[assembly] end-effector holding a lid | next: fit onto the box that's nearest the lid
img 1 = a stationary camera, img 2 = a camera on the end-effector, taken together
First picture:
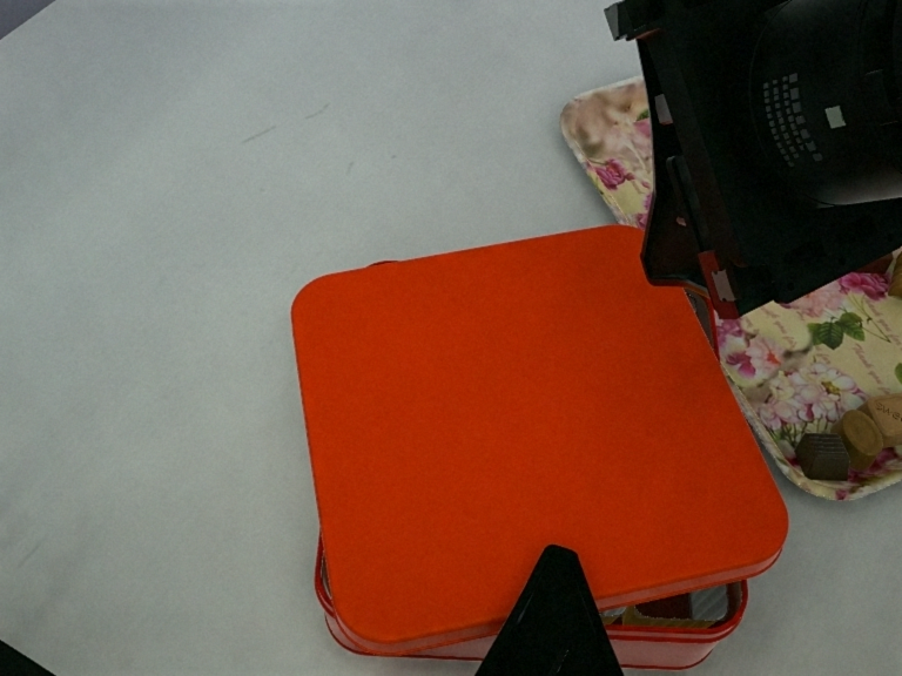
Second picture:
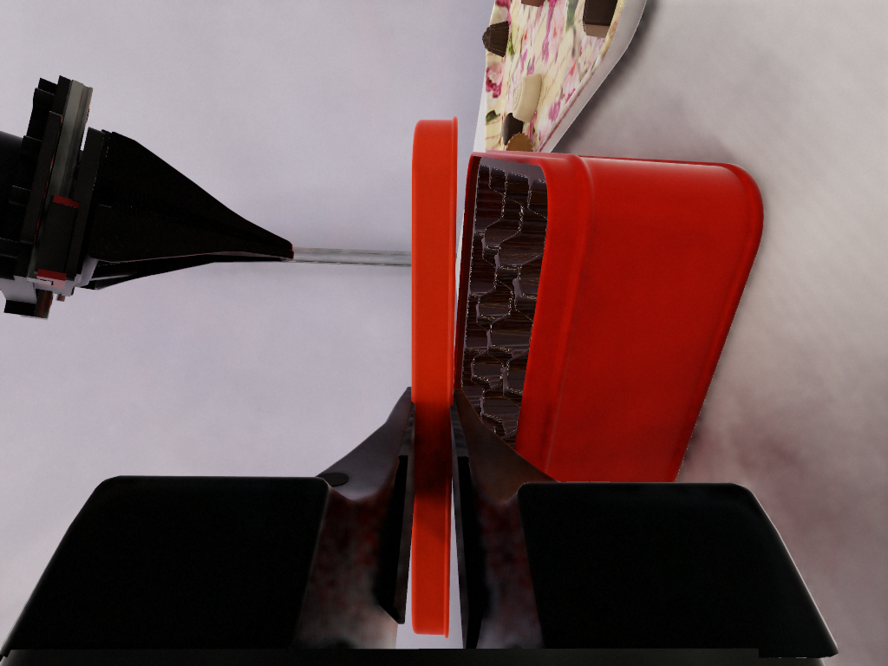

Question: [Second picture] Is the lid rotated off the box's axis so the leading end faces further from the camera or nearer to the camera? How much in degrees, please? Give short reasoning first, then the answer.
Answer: If it were straight, the lid would be seen about 84° from end-on
It's seen about 90° from end-on
Its rear end leans 90 - 84 = 6° further from the camera, so its leading end points nearer to the camera
=> Nearer, 6°
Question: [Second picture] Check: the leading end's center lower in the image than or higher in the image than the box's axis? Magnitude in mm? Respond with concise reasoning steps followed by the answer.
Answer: Leading end at [452, 352], box at [476, 339]
Gap along the axis ≈ 12.4 mm
Pushed straight on, it lands at [476, 353]
Its miss has a component of 13.5 px toward the bottom of the picture
Scale that way ≈ 1.87 px/mm
Offset = 13.5 / 1.87 = 7.2 mm
=> Lower, 7.2 mm
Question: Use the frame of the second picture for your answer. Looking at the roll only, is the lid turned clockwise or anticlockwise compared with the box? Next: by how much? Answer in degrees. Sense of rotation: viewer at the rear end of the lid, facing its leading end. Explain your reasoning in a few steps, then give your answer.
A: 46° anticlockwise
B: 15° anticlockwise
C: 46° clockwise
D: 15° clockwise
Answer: Across its leading end, its midline runs from [450, 514] to [456, 167]
Matched to the box, that would run from [450, 487] to [456, 162]
So it's rolled about 15° anticlockwise
=> B
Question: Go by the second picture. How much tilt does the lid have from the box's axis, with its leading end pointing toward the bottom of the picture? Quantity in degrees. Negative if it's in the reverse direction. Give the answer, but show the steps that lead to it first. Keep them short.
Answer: Leading end at [452, 352]
10 mm back along its center line: [434, 352]
If it were straight, that would be at [434, 352]
The difference has a component of 0.0 px toward the top of the picture
At about 1.88 px/mm, that's 0.0 / 1.88 = 0.0 mm
Its rear end leans asin(0.0 / 10) = 0° that way
=> 0
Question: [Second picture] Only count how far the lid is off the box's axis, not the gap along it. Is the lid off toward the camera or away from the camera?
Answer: away from the camera
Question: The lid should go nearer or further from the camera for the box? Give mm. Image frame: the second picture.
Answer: Nearer, 1.4 mm.
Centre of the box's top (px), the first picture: [531, 426]
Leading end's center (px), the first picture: [518, 417]
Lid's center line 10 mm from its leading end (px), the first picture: [518, 404]
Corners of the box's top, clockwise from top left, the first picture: [351, 257], [710, 273], [755, 637], [308, 616]
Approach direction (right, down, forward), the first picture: [-0.02, 0.53, 0.85]
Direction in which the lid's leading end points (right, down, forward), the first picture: [0.02, 0.60, 0.80]
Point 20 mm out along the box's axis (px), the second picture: [439, 339]
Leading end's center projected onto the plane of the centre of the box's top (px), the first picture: [515, 429]
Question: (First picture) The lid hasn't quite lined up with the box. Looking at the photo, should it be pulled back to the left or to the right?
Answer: It should be pulled back to the right.
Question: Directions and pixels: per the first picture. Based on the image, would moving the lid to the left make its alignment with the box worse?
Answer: Yes
